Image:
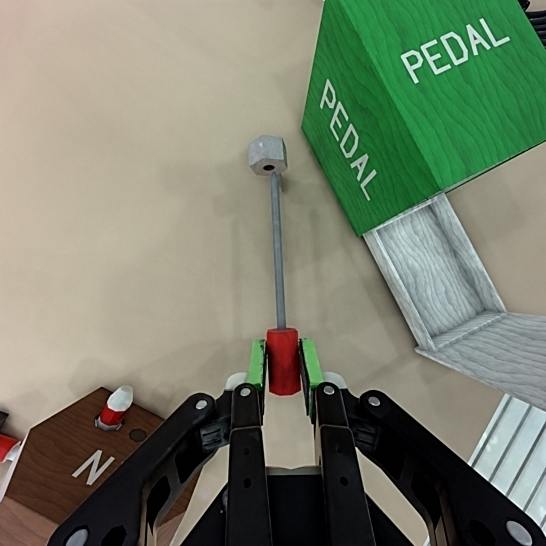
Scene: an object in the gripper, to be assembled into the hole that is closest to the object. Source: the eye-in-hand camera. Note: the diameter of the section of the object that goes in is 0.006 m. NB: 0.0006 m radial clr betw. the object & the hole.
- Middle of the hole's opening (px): (268, 167)
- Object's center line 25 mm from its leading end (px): (275, 207)
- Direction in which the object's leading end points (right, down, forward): [-0.05, -1.00, 0.08]
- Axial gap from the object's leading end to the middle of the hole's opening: 3.3 mm
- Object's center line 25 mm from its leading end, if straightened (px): (276, 207)
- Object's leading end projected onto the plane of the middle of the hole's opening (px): (273, 167)
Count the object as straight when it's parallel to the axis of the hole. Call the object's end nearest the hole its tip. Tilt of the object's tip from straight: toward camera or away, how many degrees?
Away, 2°
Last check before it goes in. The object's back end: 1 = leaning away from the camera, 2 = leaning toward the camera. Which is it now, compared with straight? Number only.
2
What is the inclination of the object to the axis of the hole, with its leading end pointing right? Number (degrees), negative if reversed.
+1
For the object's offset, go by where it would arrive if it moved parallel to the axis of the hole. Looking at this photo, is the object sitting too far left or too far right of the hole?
It's sitting too far right.
